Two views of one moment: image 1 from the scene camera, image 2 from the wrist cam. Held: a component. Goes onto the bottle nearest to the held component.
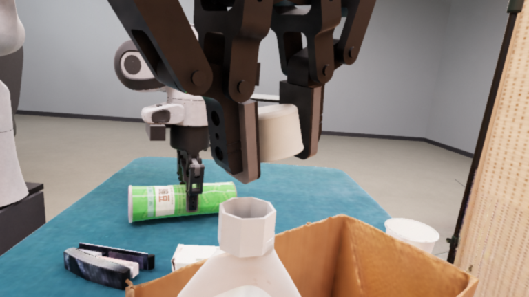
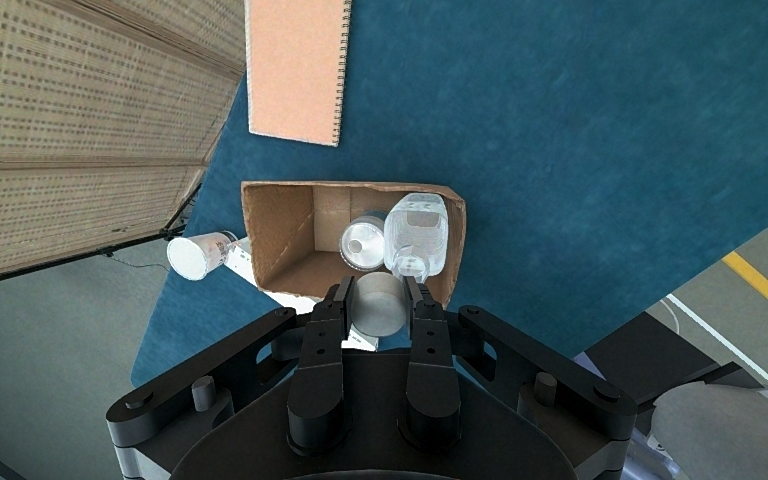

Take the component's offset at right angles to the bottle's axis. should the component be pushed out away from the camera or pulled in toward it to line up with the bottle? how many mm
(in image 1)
pulled in toward the camera, 15.3 mm
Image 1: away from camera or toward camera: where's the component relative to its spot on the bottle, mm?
away from camera, 15.3 mm
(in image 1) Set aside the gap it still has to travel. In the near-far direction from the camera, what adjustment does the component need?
Move it nearer the camera.
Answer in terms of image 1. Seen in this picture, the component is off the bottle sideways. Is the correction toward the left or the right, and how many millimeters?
Toward the left, 9.0 mm
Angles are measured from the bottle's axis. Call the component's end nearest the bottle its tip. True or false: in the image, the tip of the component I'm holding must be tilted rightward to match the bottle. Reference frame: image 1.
False
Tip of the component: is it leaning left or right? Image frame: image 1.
Right.
